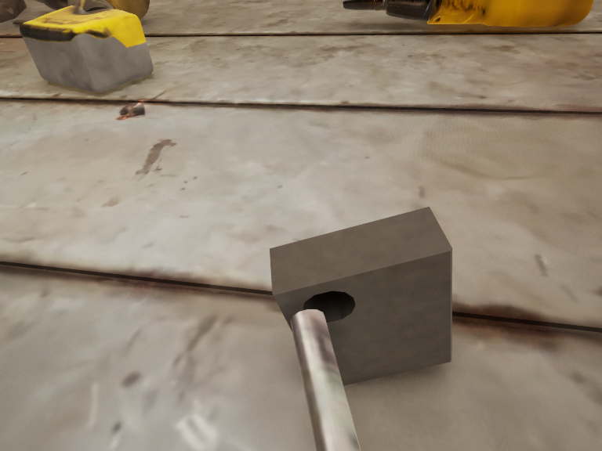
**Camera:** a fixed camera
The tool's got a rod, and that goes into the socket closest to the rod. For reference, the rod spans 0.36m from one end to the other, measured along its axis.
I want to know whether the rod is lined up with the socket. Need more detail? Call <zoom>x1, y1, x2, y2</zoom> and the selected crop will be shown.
<zoom>220, 230, 390, 400</zoom>
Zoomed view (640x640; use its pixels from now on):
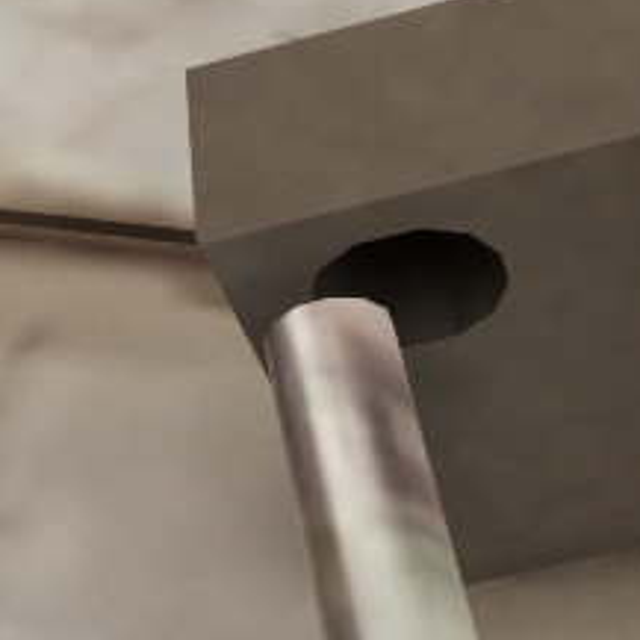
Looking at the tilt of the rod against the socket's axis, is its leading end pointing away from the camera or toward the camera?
toward
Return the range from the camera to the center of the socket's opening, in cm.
11.5 cm
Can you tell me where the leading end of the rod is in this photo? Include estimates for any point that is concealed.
[329, 331]
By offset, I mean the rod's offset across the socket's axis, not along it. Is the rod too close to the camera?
Yes.
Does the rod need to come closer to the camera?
No.
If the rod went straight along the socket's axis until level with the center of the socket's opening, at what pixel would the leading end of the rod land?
[320, 272]
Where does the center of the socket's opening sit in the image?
[408, 291]
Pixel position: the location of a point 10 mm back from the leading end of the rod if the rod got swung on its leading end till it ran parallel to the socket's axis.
[346, 457]
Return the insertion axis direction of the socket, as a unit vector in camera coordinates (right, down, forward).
[-0.10, -0.66, 0.74]
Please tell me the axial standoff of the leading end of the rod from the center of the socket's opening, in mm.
5 mm
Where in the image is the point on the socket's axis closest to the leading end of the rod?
[419, 350]
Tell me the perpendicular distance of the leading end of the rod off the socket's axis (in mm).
8 mm
